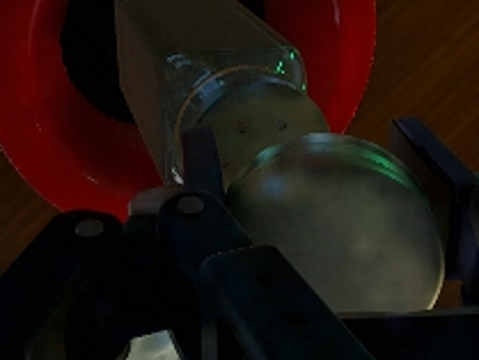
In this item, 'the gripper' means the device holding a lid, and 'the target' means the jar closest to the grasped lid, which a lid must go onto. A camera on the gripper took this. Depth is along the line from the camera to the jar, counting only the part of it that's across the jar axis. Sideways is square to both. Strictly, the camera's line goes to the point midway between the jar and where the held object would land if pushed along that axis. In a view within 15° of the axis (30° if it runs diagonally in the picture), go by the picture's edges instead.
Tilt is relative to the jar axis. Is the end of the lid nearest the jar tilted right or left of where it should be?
right
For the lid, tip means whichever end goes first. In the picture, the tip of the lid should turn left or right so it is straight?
left
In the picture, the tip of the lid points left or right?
right
